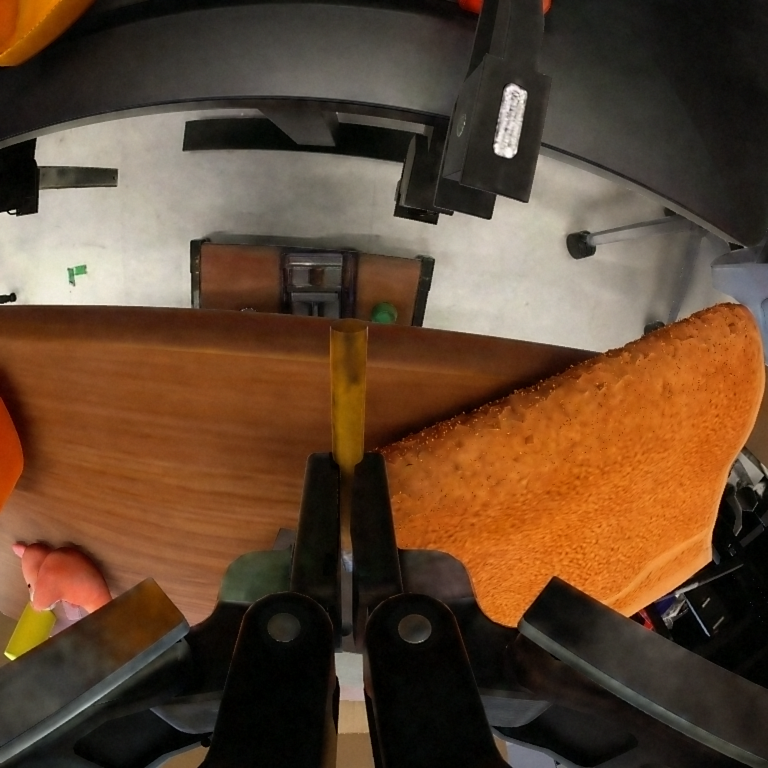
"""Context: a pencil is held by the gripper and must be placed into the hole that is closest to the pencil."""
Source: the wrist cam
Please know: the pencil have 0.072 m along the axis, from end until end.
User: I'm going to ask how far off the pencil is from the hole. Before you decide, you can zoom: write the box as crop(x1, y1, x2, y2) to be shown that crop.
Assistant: crop(250, 470, 460, 680)
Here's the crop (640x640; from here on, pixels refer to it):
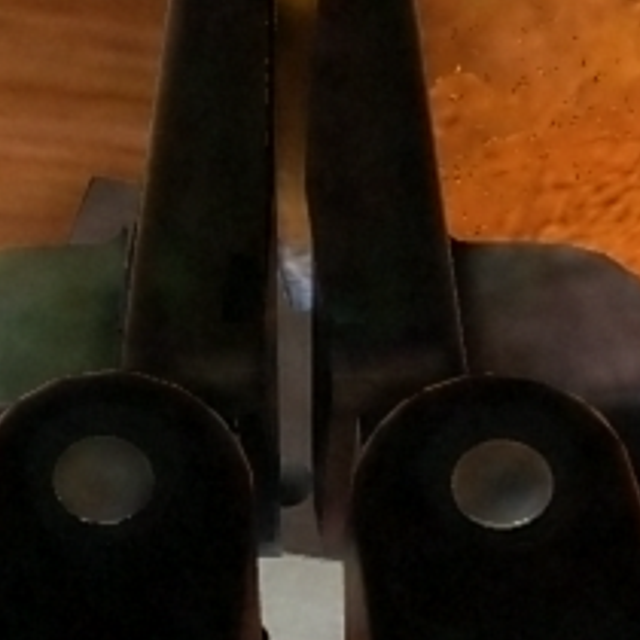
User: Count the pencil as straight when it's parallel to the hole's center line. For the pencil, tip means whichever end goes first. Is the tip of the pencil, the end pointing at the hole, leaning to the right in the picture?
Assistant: Yes
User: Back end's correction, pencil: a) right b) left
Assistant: a
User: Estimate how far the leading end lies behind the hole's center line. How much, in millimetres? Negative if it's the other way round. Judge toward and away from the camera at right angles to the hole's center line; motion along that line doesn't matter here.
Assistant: 3
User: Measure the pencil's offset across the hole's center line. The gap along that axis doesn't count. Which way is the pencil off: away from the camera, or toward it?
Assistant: away
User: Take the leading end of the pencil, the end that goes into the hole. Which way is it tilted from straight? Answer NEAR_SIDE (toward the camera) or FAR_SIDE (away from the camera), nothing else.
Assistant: FAR_SIDE
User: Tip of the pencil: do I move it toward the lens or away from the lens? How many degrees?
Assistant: Toward the lens, 4°
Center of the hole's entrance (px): (282, 481)
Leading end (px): (302, 295)
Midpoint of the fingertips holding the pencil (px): (299, 41)
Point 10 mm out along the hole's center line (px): (287, 441)
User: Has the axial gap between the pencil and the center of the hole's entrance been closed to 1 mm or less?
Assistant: No
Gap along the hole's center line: 33 mm
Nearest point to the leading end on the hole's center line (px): (300, 325)
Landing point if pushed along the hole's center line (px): (284, 455)
